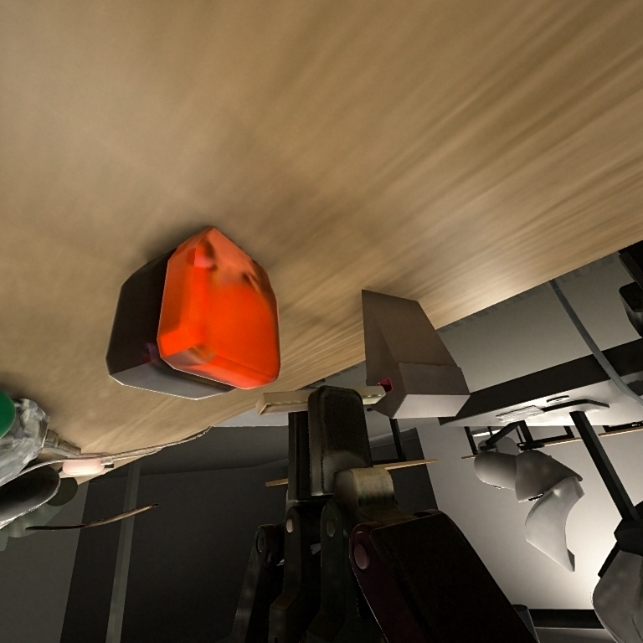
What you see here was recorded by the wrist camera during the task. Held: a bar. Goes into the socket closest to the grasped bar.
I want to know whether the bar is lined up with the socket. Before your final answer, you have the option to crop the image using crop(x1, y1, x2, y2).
crop(330, 320, 430, 420)
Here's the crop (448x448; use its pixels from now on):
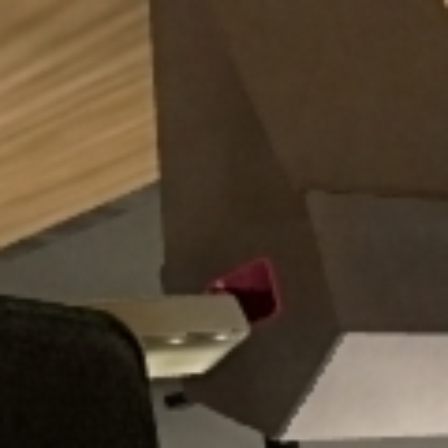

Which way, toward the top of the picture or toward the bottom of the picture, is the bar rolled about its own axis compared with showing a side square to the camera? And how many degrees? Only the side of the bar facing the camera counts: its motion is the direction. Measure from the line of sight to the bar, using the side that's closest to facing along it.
Up, 26°

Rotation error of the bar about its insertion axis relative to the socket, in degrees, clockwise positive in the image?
-13

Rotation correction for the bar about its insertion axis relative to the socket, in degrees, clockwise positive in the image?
+13

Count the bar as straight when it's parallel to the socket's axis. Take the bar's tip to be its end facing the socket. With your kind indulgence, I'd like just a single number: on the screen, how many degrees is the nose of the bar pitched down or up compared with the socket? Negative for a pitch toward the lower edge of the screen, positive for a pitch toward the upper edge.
+4°

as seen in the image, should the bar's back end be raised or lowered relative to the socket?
it should be raised.

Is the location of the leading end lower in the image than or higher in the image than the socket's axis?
Lower

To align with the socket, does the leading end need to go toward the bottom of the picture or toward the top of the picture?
Up

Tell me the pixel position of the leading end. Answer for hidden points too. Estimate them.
(218, 332)

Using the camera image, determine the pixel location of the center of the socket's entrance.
(241, 299)

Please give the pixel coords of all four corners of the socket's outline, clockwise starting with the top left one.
(208, 288), (265, 259), (277, 311), (219, 338)

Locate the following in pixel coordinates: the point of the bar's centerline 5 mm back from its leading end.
(183, 335)

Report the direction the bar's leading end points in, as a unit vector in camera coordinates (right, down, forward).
[0.82, 0.07, 0.56]

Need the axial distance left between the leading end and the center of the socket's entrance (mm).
3 mm

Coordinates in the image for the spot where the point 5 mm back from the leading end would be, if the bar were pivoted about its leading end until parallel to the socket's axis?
(181, 332)

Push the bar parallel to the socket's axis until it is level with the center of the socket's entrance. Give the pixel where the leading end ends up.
(242, 332)
